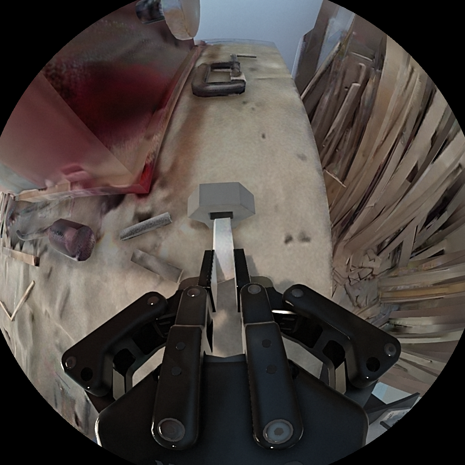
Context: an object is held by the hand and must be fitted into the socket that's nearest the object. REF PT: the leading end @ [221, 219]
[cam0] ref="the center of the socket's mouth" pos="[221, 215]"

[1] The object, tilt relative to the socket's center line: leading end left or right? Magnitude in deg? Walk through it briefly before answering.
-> Leading end at [221, 219]
30 mm back along its center line: [223, 261]
If it were straight, that would be at [223, 261]
The difference has a component of 0.4 px right
At about 1.44 px/mm, that's 0.4 / 1.44 = 0.3 mm
Its tail end leans asin(0.3 / 30) = 1° that way, so its leading end points left
Answer: 1° left
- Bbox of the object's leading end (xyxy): [213, 217, 230, 221]
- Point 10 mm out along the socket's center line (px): [221, 229]
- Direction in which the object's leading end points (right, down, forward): [-0.06, -0.98, 0.17]
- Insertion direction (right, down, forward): [-0.05, -0.98, 0.20]
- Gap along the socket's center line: 0.9 mm
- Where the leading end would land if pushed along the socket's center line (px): [221, 218]
